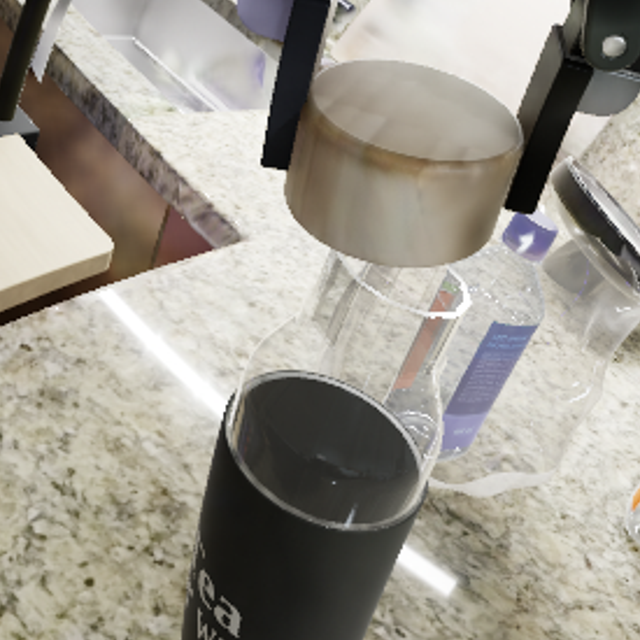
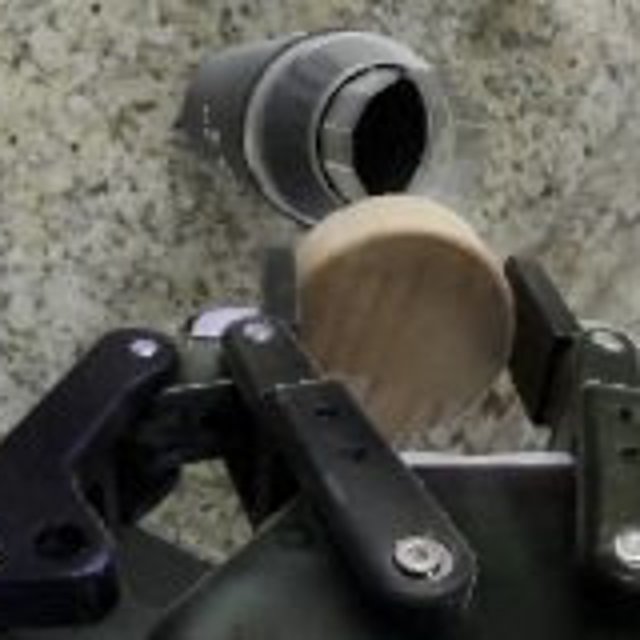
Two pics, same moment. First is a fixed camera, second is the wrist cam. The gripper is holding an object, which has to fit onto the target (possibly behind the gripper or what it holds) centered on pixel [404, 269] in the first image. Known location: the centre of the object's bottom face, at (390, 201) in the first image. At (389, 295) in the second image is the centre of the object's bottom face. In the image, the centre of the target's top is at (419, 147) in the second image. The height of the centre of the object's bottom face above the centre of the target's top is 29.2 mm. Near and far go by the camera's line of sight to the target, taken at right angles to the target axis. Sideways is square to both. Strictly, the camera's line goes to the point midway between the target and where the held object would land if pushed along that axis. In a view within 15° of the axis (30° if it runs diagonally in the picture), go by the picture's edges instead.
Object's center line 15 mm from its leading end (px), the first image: (407, 140)
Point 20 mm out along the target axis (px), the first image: (436, 207)
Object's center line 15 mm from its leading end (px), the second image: (399, 322)
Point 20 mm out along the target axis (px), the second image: (452, 155)
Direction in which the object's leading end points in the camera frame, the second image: [0.01, -0.39, 0.92]
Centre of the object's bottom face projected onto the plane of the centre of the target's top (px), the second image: (349, 266)
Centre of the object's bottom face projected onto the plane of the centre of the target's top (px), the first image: (340, 310)
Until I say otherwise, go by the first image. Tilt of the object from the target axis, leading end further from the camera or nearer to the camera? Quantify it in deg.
11° further
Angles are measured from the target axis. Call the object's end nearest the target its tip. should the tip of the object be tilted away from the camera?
no
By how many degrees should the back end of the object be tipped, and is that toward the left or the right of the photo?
11°, toward the right.
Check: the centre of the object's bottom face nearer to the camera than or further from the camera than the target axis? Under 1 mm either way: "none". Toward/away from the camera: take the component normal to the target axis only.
Nearer
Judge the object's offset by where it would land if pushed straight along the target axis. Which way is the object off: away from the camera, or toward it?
toward
